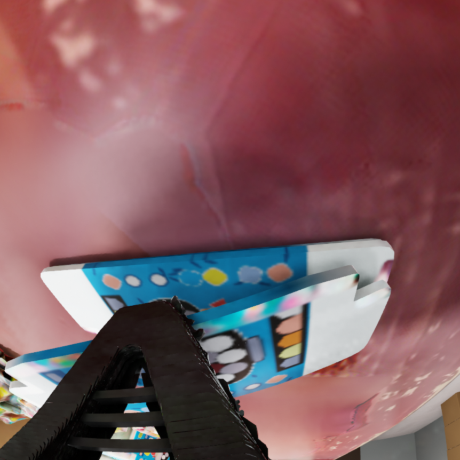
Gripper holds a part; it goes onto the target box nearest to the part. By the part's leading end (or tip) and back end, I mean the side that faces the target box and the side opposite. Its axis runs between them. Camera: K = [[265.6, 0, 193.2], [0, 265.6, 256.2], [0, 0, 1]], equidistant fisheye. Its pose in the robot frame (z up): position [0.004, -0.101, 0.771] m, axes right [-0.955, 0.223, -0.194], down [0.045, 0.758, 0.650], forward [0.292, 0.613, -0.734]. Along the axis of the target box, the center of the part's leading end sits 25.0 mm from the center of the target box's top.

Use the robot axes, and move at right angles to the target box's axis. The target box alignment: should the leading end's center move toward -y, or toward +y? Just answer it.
+y
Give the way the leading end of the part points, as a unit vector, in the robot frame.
[0.32, -0.06, -0.94]
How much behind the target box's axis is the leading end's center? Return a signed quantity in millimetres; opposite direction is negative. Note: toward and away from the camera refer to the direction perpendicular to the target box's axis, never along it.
-5
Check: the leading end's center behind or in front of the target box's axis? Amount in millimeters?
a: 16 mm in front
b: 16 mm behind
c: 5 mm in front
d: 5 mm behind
c
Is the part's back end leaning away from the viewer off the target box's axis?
No
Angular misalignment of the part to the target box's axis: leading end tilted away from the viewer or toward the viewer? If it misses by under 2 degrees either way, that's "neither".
Away
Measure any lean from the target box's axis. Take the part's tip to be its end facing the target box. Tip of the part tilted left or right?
Left
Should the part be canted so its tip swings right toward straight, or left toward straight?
Right
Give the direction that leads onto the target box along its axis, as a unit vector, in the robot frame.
[0.00, 0.00, -1.00]
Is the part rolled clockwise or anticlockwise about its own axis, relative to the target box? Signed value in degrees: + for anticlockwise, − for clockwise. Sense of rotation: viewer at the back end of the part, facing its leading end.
+1.1
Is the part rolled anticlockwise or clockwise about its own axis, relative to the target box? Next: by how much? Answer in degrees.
Anticlockwise, 1.1 degrees
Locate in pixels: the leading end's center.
(184, 372)
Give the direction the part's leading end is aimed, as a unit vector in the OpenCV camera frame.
[-0.14, -0.65, 0.75]
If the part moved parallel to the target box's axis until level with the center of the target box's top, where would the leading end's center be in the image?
(199, 312)
